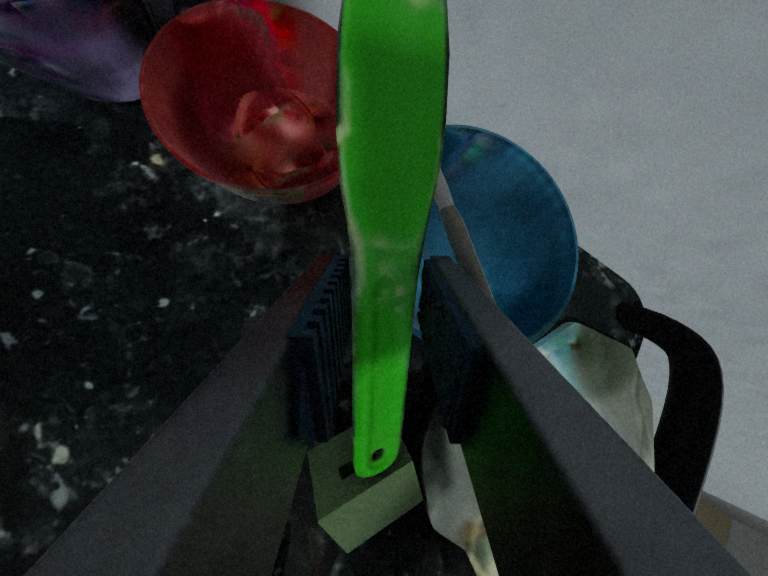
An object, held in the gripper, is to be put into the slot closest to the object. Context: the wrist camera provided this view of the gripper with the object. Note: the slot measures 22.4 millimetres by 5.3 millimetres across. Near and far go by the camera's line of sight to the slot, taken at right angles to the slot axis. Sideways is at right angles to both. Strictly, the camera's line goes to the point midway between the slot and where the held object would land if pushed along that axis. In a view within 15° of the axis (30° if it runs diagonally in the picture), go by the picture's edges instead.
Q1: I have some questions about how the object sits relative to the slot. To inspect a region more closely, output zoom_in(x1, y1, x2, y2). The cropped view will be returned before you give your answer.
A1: zoom_in(230, 280, 520, 570)
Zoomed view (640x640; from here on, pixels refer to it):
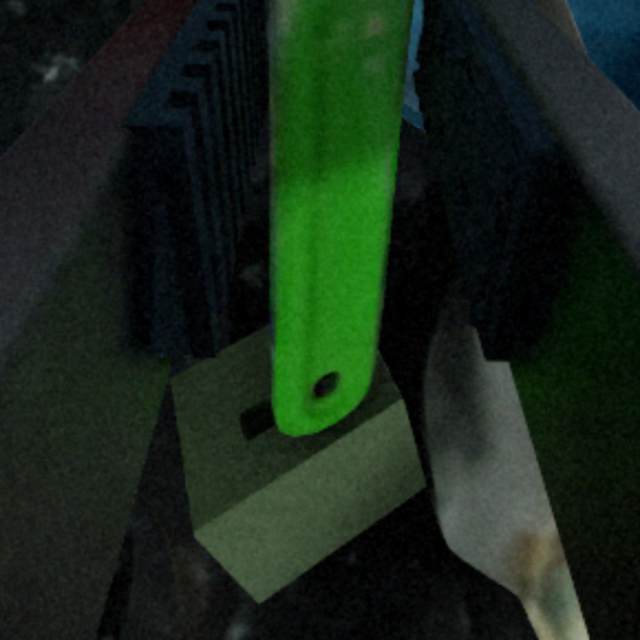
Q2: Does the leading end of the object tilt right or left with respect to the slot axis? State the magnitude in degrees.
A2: Left, 17°
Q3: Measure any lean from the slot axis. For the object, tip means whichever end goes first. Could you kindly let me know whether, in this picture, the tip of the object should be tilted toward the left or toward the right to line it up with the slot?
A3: The tip should be tilted toward the right.
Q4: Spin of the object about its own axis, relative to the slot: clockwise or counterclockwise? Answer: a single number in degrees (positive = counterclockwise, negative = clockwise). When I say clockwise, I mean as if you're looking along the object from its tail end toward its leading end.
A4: 3
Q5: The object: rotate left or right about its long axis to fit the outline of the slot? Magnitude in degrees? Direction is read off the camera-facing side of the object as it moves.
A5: Left, 3°
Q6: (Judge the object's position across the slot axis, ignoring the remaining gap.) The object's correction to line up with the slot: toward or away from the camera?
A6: Away
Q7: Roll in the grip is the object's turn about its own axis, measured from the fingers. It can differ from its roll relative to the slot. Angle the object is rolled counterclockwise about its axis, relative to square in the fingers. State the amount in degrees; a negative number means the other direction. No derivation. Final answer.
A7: 26
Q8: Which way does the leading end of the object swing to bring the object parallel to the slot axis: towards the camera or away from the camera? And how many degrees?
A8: Away, 3°
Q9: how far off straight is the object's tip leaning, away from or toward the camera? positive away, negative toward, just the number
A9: -3°
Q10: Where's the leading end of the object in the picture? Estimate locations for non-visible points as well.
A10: (323, 420)
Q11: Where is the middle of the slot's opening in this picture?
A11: (294, 396)
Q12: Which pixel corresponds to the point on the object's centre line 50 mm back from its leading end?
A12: (335, 197)
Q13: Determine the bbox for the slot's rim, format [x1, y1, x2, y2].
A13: [237, 354, 350, 443]
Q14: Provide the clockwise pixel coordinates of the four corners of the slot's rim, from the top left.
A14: (237, 414), (339, 354), (350, 379), (244, 443)
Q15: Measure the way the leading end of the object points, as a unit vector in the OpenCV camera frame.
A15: [-0.05, 0.94, 0.33]
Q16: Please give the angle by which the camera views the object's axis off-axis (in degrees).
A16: 33°
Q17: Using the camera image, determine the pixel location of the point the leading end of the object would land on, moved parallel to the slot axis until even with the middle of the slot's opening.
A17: (326, 427)
